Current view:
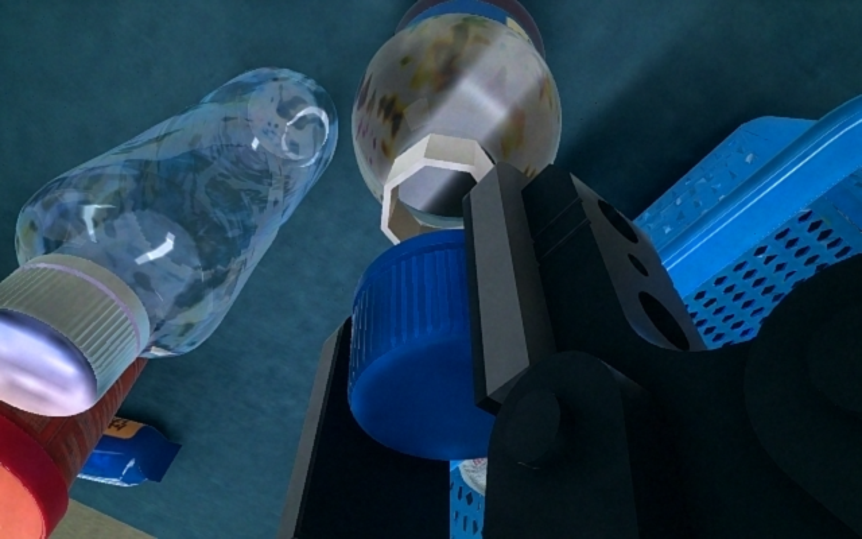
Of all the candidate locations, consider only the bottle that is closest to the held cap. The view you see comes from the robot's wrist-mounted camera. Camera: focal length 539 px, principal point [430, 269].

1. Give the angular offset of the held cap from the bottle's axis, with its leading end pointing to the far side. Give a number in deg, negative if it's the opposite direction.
-9.7
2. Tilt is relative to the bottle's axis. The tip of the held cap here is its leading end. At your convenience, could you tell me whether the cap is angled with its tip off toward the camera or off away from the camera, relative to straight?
Toward
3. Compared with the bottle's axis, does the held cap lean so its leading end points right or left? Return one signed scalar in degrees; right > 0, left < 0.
-8.2
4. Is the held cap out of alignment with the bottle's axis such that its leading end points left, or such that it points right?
left
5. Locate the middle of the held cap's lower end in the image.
[454, 306]
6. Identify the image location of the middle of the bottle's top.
[440, 216]
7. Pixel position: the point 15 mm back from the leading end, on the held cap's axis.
[461, 388]
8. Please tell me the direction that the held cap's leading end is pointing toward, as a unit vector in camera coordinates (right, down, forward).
[-0.03, -0.67, 0.74]
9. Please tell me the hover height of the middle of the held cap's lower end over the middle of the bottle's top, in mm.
30.3 mm
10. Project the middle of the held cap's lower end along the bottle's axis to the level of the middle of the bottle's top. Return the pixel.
[462, 217]
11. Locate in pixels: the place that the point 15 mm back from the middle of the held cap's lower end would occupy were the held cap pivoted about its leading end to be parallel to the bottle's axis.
[447, 374]
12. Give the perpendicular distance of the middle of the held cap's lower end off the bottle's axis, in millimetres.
4.5 mm
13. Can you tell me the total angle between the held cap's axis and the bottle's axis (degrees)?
12.7°
